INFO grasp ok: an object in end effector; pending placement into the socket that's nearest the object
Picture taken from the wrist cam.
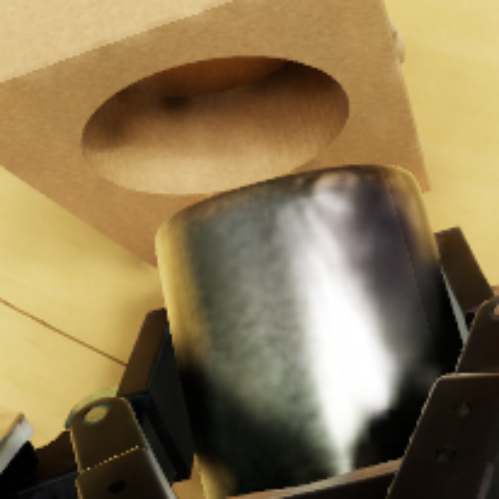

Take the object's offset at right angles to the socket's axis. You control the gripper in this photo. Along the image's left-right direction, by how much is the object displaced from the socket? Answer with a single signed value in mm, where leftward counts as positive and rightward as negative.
-11.3 mm
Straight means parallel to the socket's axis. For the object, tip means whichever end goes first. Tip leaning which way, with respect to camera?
Toward the camera.
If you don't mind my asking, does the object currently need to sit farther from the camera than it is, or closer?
closer
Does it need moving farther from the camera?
No.
